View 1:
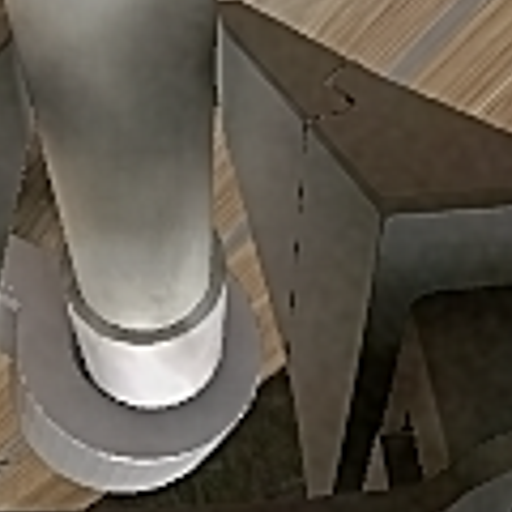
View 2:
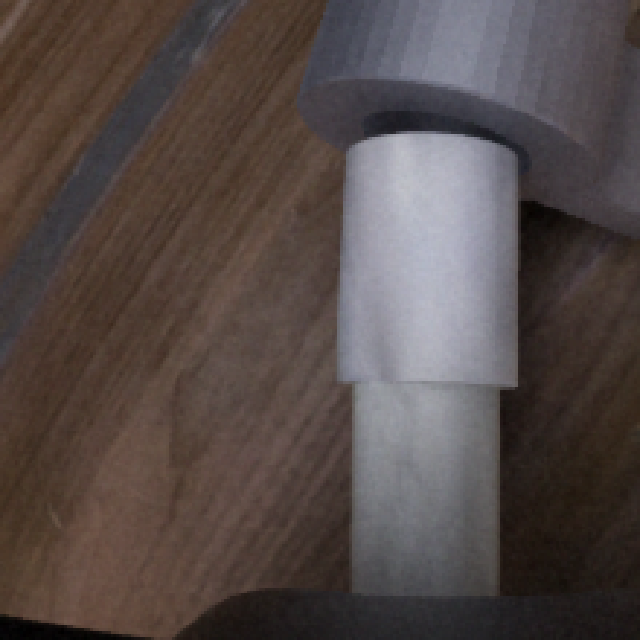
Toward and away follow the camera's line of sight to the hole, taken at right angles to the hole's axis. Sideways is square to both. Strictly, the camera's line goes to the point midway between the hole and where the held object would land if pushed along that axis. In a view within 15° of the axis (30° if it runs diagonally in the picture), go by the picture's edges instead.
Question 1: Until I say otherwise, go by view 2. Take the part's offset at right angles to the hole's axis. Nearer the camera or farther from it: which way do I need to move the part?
Farther from it.

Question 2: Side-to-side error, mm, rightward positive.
-2.1 mm

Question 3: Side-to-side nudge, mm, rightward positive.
2.1 mm

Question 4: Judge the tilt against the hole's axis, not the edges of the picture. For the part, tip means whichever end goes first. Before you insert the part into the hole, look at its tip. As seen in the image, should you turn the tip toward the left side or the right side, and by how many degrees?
The right side, 12 degrees

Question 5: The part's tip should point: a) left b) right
b
